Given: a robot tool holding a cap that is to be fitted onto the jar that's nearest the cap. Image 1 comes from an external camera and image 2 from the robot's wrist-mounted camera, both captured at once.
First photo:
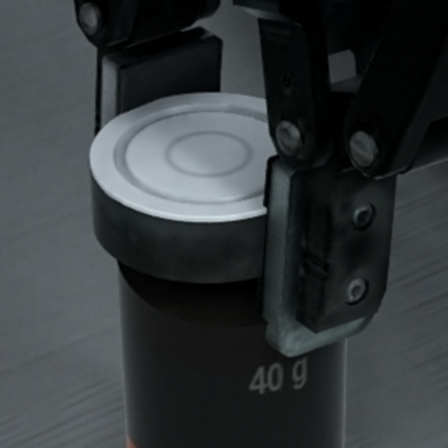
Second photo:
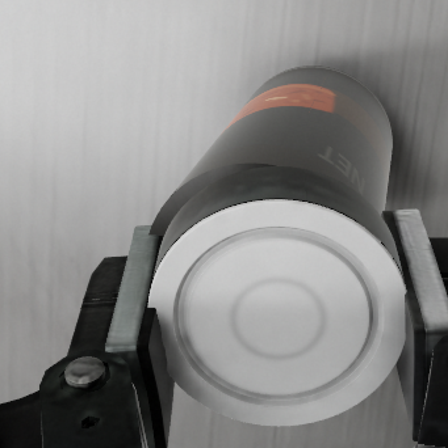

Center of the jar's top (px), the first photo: (231, 242)
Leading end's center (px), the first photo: (210, 217)
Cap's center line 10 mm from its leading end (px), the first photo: (209, 167)
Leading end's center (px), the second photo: (278, 277)
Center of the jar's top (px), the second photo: (257, 275)
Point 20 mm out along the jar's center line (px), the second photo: (235, 329)
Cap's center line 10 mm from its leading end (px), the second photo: (278, 310)
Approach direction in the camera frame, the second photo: [0.16, -0.27, 0.95]
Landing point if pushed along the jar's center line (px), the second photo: (281, 268)
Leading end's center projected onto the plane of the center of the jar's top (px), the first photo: (210, 233)
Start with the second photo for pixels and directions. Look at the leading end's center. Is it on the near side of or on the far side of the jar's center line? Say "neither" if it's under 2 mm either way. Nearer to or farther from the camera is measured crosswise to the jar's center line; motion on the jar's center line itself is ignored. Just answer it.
Near side
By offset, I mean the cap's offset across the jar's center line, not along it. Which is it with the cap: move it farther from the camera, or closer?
Move it farther from the camera, 2.9 mm.
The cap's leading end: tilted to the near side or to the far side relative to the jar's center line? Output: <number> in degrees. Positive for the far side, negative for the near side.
-3
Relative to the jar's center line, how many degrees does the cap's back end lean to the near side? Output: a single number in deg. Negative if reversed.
-3
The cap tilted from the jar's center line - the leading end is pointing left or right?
Left
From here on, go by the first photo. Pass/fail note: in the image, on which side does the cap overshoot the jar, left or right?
Left
